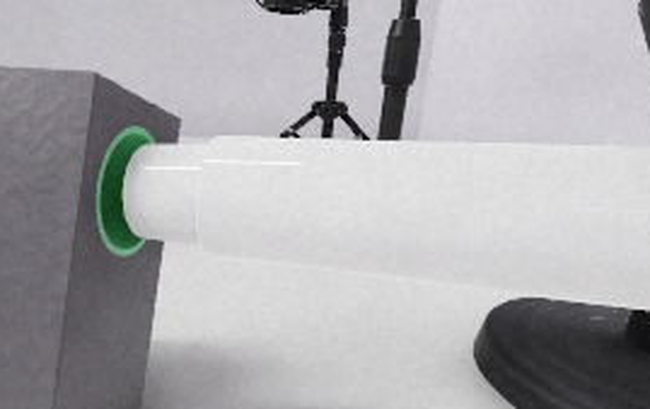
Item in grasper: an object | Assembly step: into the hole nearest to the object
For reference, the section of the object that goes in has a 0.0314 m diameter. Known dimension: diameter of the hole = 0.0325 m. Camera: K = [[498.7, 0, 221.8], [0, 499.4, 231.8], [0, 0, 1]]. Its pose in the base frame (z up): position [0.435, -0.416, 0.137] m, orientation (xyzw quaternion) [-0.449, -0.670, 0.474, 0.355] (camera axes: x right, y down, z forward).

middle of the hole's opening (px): [133, 192]
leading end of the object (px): [143, 191]
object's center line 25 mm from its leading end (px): [231, 197]
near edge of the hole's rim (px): [101, 187]
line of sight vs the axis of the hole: 61°
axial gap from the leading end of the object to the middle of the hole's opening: 4 mm
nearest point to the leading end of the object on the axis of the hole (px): [146, 194]
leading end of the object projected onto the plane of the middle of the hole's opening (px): [128, 189]
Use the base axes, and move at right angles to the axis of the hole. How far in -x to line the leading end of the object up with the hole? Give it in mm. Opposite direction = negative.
2
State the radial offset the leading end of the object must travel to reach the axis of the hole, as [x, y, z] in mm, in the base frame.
[-2.2, 0.0, -1.3]
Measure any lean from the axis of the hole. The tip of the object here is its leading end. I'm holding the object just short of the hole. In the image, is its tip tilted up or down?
Down
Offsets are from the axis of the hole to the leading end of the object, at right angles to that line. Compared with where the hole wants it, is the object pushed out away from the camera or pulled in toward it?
Pulled in
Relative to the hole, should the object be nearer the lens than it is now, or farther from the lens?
Farther
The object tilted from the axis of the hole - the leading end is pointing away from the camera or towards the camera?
towards
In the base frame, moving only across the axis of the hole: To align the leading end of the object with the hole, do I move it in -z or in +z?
-z
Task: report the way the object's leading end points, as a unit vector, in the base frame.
[0.05, -1.00, -0.05]
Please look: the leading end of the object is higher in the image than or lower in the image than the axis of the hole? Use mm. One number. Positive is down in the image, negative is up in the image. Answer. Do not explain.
-1
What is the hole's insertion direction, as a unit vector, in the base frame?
[0.00, -1.00, 0.00]
